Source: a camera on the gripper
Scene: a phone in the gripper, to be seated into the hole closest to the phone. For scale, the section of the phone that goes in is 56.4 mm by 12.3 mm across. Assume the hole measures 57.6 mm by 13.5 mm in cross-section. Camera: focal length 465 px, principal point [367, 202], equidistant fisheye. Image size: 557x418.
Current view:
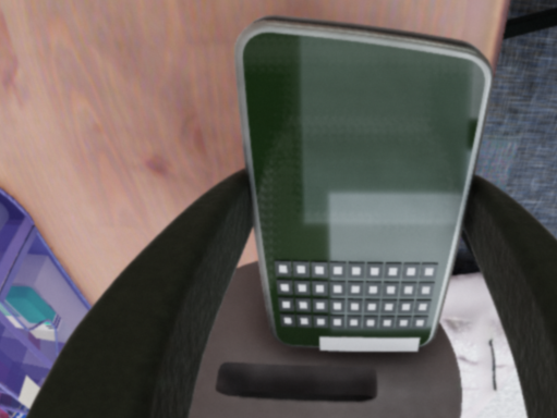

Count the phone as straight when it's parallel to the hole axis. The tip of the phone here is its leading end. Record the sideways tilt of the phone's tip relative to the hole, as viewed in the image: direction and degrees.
Left, 4°
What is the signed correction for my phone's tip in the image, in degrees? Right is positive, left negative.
4°
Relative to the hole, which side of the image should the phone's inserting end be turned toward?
Right
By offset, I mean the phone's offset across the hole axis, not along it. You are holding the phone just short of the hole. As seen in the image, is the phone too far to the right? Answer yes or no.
Yes
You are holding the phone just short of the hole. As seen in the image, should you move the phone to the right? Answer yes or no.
No
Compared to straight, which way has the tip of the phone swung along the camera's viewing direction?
Toward the camera
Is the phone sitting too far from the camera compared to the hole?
Yes
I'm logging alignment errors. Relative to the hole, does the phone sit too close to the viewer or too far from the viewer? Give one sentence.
It sits too far from the viewer.
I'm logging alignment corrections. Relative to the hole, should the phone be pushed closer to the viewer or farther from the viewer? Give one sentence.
It should be pushed closer to the viewer.
